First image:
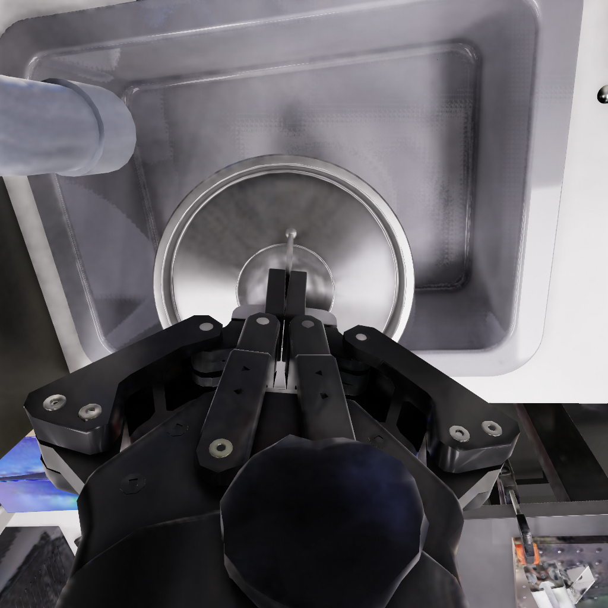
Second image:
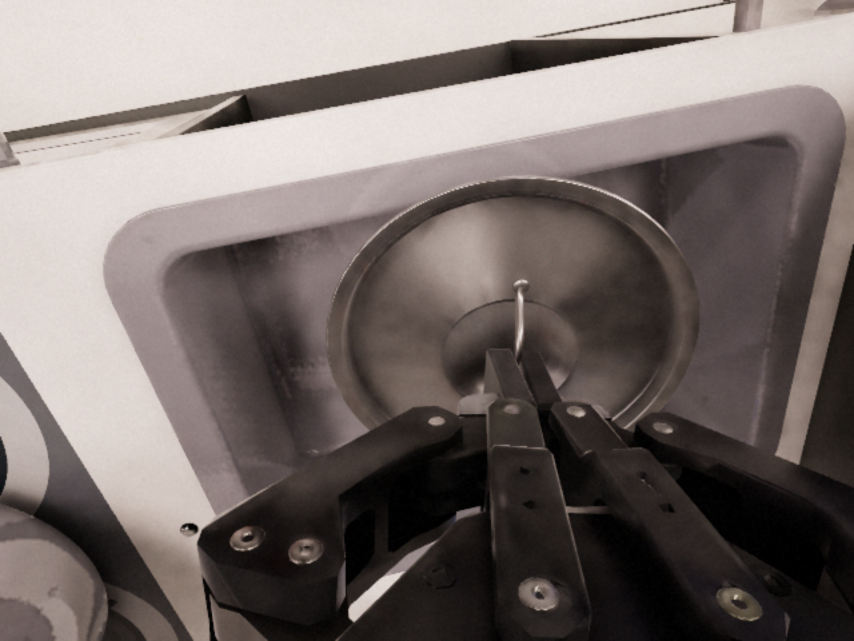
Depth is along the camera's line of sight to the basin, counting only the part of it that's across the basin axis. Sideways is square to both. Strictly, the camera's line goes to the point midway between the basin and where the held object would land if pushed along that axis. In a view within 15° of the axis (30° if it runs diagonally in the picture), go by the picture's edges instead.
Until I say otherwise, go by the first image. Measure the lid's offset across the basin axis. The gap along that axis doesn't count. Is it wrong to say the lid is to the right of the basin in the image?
No
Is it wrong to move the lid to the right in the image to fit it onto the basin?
Yes
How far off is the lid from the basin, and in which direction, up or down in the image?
32.1 mm down
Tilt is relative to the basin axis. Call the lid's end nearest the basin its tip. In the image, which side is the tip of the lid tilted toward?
Left
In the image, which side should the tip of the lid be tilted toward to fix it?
Right
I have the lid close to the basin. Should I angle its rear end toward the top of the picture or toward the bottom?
Bottom
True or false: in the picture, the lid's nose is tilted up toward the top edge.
False
